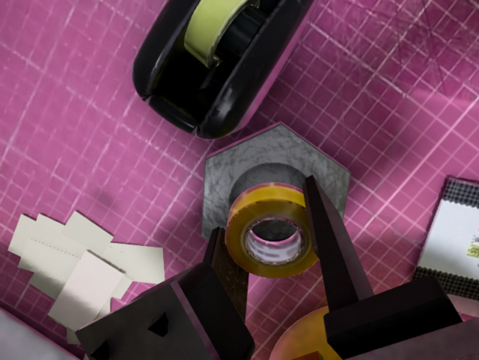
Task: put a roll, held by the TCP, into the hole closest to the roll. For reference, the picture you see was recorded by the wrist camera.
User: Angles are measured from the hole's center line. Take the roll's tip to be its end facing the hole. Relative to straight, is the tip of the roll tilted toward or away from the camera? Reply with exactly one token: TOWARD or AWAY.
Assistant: TOWARD

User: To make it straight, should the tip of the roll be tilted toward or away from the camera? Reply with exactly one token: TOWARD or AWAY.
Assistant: AWAY

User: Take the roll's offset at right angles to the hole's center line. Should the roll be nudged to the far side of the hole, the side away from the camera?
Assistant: No

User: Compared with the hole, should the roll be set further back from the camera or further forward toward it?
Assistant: Further forward
